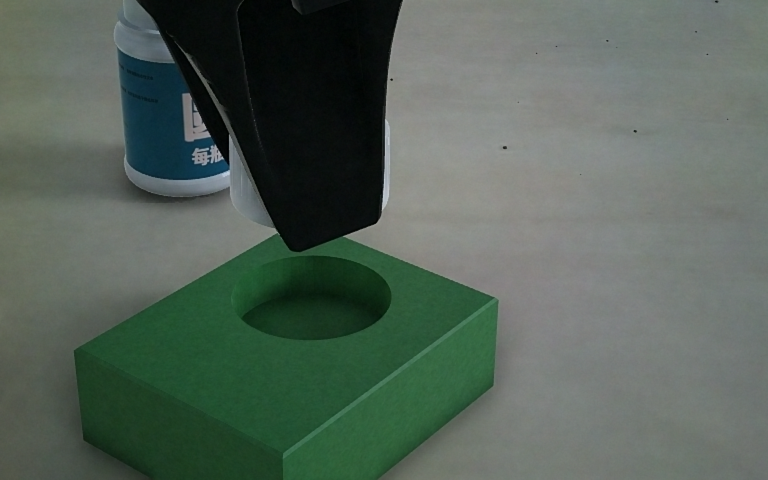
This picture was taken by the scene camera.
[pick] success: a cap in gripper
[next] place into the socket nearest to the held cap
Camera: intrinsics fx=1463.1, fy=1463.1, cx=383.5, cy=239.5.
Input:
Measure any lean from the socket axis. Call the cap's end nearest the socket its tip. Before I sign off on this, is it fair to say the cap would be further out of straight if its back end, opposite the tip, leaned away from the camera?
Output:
Yes
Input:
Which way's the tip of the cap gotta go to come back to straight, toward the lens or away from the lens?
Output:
Away
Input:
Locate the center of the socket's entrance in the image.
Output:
[311, 295]
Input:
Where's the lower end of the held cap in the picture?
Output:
[309, 196]
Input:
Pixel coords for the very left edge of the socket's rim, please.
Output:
[231, 297]
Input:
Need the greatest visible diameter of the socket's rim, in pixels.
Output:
160
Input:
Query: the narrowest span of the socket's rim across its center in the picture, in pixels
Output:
84
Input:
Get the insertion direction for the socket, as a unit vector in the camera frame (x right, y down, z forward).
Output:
[-0.01, 0.87, 0.50]
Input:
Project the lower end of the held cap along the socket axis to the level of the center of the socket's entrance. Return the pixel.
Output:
[311, 296]
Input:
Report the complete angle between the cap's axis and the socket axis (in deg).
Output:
2
